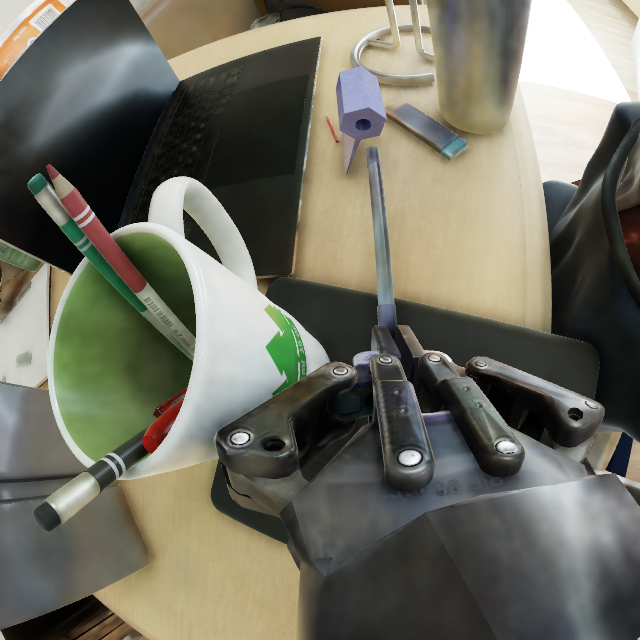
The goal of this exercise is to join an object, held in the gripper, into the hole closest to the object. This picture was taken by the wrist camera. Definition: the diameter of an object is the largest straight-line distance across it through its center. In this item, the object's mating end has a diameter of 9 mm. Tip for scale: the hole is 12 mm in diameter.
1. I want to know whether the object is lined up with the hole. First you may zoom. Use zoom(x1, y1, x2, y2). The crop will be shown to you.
zoom(310, 110, 410, 210)
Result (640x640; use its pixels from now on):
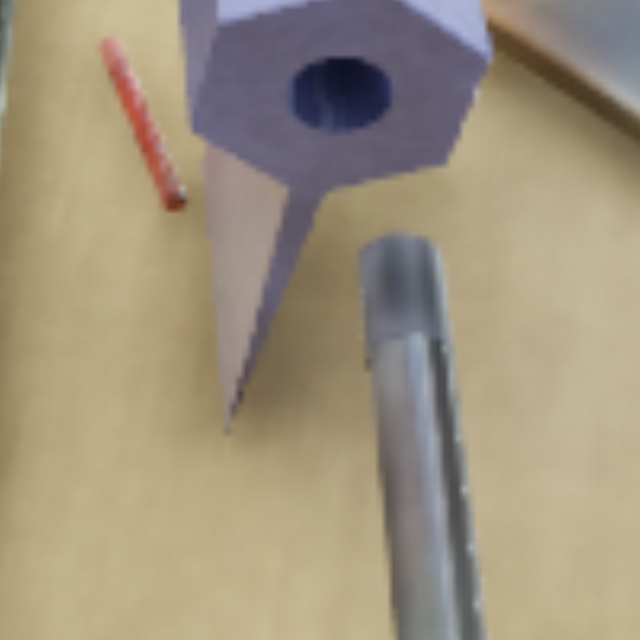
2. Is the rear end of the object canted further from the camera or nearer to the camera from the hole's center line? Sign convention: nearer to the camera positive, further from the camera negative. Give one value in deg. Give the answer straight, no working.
-1
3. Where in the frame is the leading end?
[397, 254]
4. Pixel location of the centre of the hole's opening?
[339, 95]
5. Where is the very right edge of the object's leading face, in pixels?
[440, 250]
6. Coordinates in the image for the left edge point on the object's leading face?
[355, 258]
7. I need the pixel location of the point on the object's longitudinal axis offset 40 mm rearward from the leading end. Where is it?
[432, 555]
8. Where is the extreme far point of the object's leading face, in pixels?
[401, 281]
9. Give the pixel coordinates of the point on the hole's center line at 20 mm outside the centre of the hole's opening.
[357, 217]
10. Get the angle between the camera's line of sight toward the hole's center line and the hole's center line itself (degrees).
43°
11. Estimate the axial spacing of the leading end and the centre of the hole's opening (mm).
23.5 mm
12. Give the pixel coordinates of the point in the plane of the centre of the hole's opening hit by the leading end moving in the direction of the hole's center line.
[374, 109]
